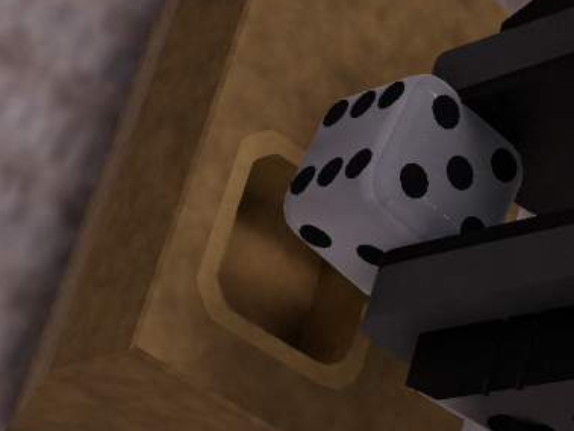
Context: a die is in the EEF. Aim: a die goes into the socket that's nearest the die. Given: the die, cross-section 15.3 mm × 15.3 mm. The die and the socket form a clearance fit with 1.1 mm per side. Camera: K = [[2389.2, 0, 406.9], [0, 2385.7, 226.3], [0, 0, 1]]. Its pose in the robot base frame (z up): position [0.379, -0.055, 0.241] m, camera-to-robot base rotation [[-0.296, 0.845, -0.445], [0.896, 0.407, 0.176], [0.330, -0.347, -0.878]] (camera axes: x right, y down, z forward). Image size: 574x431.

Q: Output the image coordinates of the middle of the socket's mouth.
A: [301, 260]
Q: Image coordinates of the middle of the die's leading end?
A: [350, 203]
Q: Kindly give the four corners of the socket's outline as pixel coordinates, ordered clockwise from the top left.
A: [259, 141], [386, 226], [342, 378], [209, 296]
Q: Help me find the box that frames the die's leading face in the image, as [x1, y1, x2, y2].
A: [265, 95, 431, 312]
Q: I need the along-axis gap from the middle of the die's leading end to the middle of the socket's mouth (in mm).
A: 14 mm
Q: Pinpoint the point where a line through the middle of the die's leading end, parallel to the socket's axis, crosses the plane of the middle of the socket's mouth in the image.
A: [259, 232]
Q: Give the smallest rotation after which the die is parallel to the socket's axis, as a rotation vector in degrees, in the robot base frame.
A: [0, -2, 1]
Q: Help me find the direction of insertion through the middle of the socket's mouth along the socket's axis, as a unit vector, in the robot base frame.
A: [0.04, -0.39, -0.92]
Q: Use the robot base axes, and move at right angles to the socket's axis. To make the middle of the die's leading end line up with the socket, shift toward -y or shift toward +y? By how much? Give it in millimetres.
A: +y, 5 mm
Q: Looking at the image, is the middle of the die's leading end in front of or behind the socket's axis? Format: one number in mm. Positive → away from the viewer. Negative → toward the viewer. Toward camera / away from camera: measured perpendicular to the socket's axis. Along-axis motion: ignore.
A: -4
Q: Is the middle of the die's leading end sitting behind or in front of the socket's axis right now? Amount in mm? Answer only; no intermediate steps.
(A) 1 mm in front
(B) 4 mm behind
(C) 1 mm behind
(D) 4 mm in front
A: D
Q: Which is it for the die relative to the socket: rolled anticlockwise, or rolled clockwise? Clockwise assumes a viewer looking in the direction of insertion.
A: clockwise
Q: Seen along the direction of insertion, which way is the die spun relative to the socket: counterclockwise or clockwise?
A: It's spun clockwise.
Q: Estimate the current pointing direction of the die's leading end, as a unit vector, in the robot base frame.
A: [0.01, -0.38, -0.92]
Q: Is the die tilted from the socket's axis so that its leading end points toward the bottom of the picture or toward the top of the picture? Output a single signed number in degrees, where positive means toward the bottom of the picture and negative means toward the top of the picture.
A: -1
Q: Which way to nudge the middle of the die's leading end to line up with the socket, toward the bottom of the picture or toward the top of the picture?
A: down
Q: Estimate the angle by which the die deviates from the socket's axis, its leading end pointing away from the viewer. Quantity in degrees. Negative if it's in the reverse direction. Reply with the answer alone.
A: 1
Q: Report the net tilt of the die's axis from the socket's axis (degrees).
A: 2°
